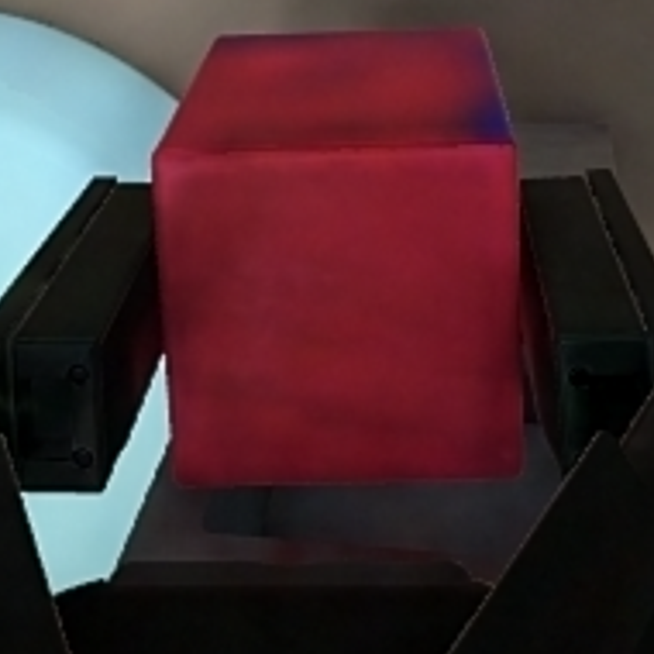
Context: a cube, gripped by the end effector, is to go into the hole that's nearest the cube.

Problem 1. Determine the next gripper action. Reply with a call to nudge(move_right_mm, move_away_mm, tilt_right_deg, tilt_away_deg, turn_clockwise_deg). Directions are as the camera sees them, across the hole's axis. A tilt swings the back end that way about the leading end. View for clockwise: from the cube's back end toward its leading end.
nudge(7.8, -0.8, -1, -5, 7)

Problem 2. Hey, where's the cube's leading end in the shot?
[354, 372]

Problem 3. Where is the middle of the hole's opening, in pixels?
[404, 399]

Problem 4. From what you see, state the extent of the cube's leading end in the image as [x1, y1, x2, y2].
[171, 281, 525, 493]

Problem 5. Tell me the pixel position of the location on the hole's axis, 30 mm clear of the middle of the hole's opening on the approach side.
[394, 235]

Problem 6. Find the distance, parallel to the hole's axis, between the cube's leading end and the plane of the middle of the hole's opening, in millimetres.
5.2 mm

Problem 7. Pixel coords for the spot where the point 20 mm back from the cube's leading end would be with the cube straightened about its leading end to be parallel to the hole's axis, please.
[347, 263]

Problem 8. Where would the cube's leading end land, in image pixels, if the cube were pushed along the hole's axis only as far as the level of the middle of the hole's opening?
[356, 399]

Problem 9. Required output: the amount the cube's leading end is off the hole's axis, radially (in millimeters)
7.8
